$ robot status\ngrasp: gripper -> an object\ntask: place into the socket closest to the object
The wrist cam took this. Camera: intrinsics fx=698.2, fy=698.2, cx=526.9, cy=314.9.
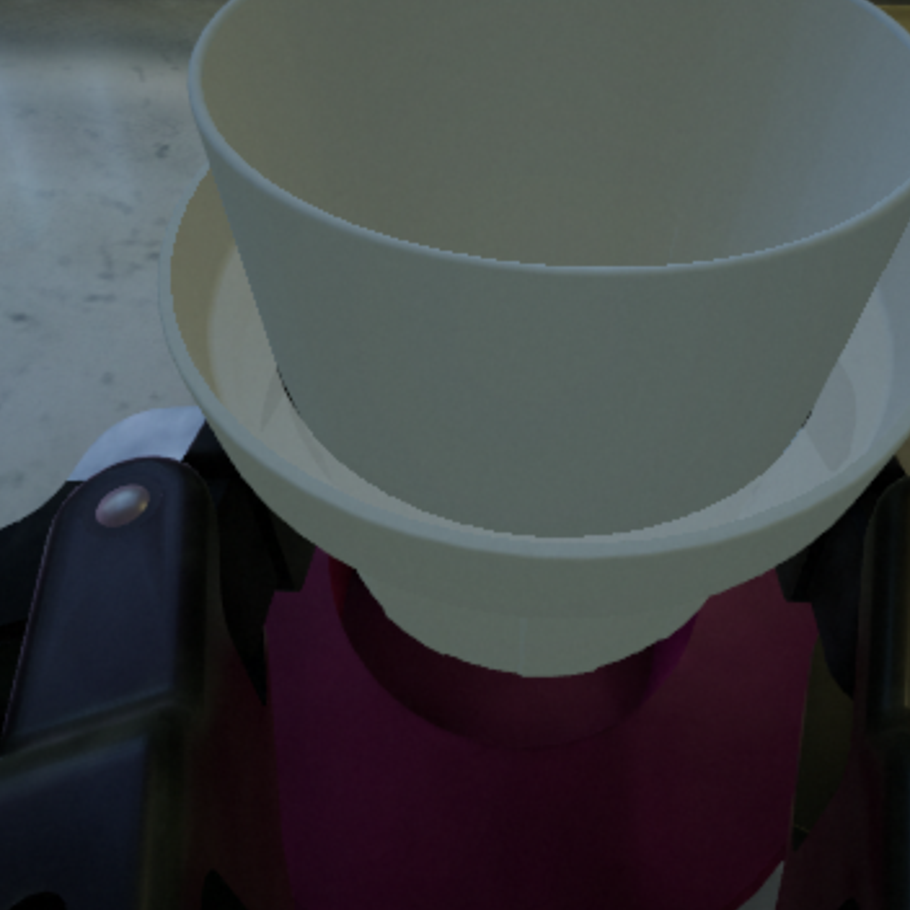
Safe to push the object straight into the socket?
Not yet. Swing the object's top 5° right, pivoting on its bottom. Move the object 0.45 cm to the far side. Then slide it straight in.
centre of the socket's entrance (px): (520, 535)
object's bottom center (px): (536, 467)
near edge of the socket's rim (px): (469, 739)
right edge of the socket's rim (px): (701, 583)
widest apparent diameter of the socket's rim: 376 px
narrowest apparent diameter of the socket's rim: 352 px
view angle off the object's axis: 32°
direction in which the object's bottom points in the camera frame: [-0.03, 0.70, 0.72]
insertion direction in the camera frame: [-0.12, 0.69, 0.71]
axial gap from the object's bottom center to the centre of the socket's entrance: 3.01 cm
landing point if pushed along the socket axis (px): (514, 558)
